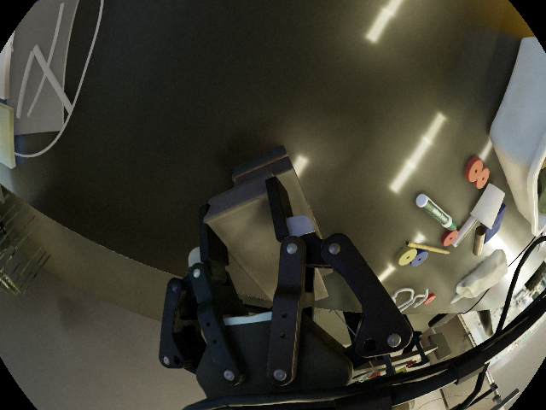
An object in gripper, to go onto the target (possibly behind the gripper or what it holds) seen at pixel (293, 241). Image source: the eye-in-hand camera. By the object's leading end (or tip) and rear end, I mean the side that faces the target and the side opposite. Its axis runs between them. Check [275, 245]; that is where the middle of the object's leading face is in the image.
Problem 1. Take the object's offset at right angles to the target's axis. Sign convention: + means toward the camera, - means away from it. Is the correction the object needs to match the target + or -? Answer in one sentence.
The correction is -.
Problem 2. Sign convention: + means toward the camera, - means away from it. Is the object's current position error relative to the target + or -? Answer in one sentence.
The error is +.
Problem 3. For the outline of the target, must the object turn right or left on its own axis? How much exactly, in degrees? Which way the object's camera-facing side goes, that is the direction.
Right, 1°
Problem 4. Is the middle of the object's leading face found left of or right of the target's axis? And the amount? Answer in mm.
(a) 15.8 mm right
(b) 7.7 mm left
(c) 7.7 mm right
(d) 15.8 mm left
d
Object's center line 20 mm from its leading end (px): [278, 264]
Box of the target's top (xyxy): [231, 167, 334, 287]
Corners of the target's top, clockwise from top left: [231, 193], [295, 167], [334, 272], [291, 287]
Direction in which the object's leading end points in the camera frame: [-0.10, -0.55, 0.83]
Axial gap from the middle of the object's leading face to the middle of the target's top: 7.5 mm
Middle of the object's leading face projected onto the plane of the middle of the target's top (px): [274, 239]
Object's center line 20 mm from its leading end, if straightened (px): [278, 264]
